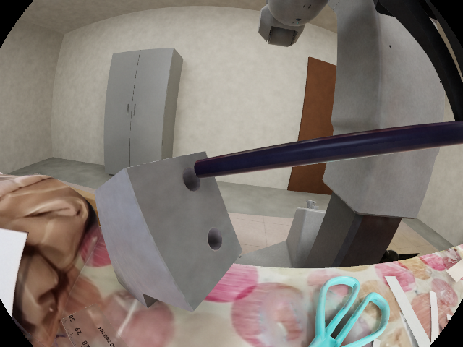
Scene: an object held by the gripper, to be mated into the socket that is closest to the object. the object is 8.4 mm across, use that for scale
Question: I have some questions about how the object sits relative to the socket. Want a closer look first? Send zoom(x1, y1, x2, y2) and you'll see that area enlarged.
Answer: zoom(140, 110, 260, 230)
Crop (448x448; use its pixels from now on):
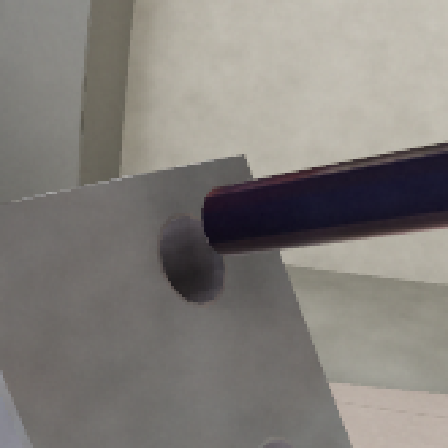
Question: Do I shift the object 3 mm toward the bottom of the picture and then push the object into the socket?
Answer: Not yet. Swing the object's back end 9 degrees toward the top of the picture, pivoting on its leading end. Then make that move, and guide it straight in.
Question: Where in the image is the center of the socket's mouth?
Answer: [193, 259]
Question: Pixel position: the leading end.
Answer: [222, 221]
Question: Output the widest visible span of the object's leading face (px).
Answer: 70
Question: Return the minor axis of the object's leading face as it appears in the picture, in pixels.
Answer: 45
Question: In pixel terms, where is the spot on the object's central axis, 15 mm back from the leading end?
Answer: [331, 203]
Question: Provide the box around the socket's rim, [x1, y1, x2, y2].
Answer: [160, 216, 224, 304]
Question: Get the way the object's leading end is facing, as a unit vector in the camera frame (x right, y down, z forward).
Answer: [-0.86, 0.11, 0.50]
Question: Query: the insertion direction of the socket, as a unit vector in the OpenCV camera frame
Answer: [-0.83, 0.26, 0.49]
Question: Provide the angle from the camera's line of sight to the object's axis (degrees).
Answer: 51
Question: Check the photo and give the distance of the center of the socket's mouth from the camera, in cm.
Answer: 8.3 cm
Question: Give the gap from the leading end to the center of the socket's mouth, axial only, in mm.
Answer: 6
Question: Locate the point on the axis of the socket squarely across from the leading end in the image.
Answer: [228, 247]
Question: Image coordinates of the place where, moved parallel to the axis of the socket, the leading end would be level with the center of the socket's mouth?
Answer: [187, 235]
